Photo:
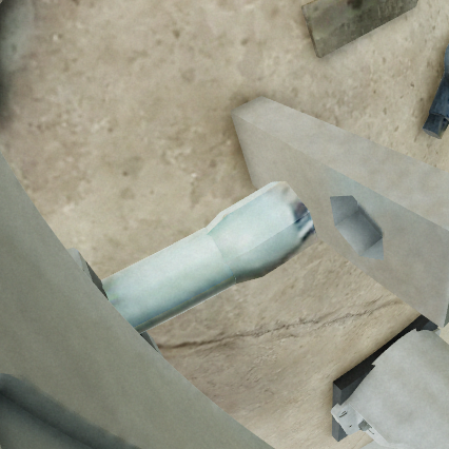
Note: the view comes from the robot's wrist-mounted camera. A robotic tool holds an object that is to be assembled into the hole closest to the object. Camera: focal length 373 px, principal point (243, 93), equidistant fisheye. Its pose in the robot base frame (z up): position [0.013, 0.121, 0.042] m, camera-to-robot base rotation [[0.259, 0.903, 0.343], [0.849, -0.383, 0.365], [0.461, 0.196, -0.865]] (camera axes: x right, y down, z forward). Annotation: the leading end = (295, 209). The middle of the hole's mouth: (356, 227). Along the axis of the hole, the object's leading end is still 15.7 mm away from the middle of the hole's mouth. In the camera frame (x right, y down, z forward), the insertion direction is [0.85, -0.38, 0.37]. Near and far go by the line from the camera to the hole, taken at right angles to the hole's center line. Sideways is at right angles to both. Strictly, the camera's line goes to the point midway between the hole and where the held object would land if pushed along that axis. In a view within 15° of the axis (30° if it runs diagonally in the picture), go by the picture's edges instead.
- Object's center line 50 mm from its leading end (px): (167, 282)
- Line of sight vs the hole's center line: 63.9°
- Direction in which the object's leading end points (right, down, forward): [0.85, -0.43, 0.30]
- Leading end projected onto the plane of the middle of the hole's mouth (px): (330, 187)
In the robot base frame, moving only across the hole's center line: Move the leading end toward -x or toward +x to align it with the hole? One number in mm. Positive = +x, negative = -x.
13.0
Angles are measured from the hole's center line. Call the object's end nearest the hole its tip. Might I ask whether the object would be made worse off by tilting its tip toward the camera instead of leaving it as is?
Yes
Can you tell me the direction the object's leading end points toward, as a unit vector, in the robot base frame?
[-0.06, 1.00, 0.05]
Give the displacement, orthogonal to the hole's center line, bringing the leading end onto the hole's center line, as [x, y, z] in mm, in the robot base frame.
[13.0, 0.0, 11.9]
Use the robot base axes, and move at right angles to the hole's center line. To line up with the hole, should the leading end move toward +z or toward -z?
+z
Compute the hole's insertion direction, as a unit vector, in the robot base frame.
[0.00, 1.00, 0.00]
